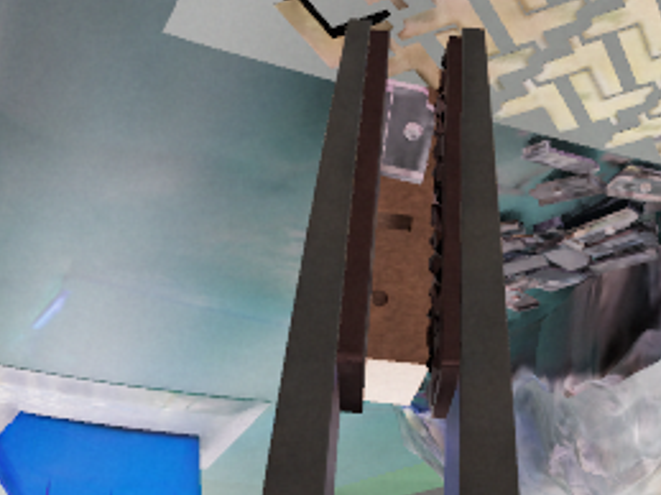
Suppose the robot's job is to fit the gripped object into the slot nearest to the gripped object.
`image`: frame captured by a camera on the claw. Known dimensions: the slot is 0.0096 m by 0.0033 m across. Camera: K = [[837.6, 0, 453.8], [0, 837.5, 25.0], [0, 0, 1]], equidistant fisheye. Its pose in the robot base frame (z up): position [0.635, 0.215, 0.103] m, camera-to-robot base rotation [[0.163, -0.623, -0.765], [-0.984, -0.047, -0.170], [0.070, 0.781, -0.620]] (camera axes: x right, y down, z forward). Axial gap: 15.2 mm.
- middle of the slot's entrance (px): (387, 220)
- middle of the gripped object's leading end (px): (398, 173)
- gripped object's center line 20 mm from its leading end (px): (412, 94)
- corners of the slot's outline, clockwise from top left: (363, 209), (412, 215), (411, 231), (361, 224)
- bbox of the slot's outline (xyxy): [361, 209, 412, 231]
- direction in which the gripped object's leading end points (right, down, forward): [-0.16, 0.76, 0.63]
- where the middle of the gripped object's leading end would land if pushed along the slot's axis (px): (390, 211)
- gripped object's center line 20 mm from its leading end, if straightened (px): (412, 113)
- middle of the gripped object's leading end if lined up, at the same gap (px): (395, 183)

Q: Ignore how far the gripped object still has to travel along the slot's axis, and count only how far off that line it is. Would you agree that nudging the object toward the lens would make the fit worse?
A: No

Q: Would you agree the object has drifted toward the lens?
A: No

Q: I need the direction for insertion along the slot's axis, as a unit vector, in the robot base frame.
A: [-1.00, 0.00, 0.00]

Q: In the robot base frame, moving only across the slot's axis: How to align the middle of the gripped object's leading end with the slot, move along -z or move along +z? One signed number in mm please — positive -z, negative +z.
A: -2.0

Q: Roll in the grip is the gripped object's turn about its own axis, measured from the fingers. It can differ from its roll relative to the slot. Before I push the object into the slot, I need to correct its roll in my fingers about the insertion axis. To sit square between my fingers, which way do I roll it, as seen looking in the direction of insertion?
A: Counterclockwise

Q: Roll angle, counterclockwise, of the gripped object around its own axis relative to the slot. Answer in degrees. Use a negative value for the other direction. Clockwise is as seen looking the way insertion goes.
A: -6.8

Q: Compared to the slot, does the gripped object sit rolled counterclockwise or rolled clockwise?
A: clockwise

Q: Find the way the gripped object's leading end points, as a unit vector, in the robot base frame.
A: [-0.98, 0.01, 0.19]

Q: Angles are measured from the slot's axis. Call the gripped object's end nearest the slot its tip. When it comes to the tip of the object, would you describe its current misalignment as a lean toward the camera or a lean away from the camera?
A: Toward

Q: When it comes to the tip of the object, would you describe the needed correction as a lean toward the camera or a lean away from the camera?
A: Away
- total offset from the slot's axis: 2.1 mm
